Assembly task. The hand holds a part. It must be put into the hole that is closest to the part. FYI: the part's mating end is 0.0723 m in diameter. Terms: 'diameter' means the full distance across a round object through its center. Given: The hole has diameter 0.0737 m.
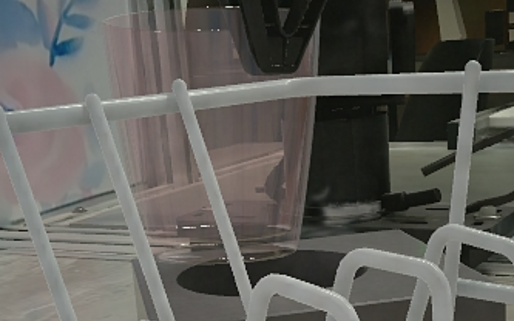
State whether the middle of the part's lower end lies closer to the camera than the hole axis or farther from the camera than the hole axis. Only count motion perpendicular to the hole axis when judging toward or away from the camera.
Farther

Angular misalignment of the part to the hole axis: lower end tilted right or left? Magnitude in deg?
2° left

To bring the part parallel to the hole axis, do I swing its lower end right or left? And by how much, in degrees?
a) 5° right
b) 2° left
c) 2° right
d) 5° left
c

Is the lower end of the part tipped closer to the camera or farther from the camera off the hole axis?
Closer

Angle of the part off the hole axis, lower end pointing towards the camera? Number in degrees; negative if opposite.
5

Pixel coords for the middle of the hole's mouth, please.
(272, 271)

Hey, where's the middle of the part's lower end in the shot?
(221, 254)

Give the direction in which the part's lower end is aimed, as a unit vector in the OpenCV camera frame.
[0.04, 0.99, 0.16]

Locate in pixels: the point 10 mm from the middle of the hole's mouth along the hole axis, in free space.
(270, 245)

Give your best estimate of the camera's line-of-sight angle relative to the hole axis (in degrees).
77

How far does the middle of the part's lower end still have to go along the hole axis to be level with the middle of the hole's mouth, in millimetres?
5 mm

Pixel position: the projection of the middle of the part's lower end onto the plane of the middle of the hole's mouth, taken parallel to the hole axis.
(222, 264)

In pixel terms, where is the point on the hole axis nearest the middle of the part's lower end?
(271, 259)

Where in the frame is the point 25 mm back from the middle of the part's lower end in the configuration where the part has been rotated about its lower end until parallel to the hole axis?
(216, 192)
